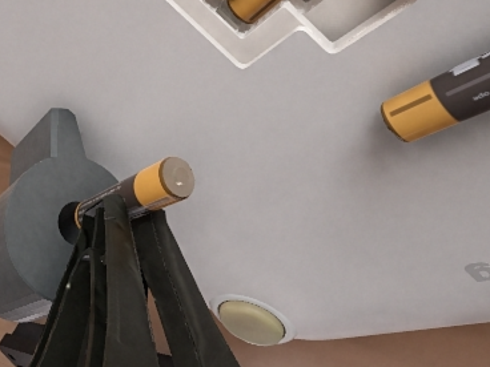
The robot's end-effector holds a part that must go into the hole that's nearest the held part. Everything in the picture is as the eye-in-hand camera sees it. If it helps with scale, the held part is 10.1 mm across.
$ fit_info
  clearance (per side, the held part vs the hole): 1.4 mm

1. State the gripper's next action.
Tilt the part's back end 3 deg toward the top of the picture and 3 deg to the far side, pivoting on its leading end. Shift the part 3.5 mm to the near side. Then push it straight in.
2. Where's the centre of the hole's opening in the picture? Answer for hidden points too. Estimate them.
(78, 223)
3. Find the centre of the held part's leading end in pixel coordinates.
(88, 217)
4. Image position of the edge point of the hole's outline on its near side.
(60, 233)
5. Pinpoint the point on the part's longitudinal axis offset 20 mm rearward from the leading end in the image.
(123, 201)
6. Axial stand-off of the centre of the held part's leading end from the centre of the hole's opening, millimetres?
1.1 mm
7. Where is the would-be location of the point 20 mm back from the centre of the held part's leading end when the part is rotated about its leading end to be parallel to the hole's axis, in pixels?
(124, 196)
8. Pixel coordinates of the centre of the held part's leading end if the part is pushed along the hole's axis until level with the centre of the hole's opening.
(87, 218)
